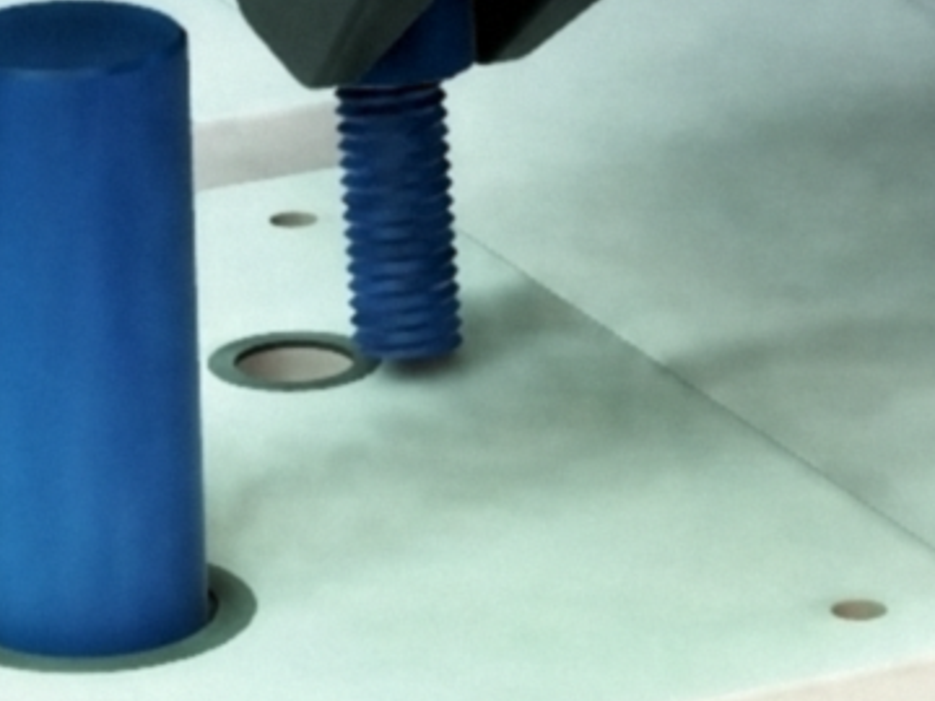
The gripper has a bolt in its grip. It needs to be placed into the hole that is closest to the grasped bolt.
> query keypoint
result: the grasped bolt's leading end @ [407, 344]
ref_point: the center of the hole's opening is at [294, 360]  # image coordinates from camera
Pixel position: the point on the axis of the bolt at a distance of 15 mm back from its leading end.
[393, 142]
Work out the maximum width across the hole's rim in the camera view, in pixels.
119
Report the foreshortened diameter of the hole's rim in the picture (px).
41
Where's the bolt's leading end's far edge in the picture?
[406, 331]
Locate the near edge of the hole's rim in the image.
[294, 381]
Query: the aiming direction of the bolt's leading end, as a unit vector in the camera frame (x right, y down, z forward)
[0.08, 0.96, 0.28]
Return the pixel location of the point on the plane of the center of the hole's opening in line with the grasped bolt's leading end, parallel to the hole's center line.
[407, 367]
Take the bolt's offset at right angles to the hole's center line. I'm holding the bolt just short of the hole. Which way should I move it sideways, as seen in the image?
Left.
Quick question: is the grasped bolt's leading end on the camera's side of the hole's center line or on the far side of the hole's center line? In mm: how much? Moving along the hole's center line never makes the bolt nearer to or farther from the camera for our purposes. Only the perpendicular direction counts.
2.1 mm to the camera's side
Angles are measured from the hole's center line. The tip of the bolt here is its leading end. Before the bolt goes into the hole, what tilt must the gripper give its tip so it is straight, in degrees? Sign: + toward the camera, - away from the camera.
-7°
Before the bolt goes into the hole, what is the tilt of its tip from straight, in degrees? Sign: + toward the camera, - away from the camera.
+7°
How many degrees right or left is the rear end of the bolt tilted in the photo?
2° left.
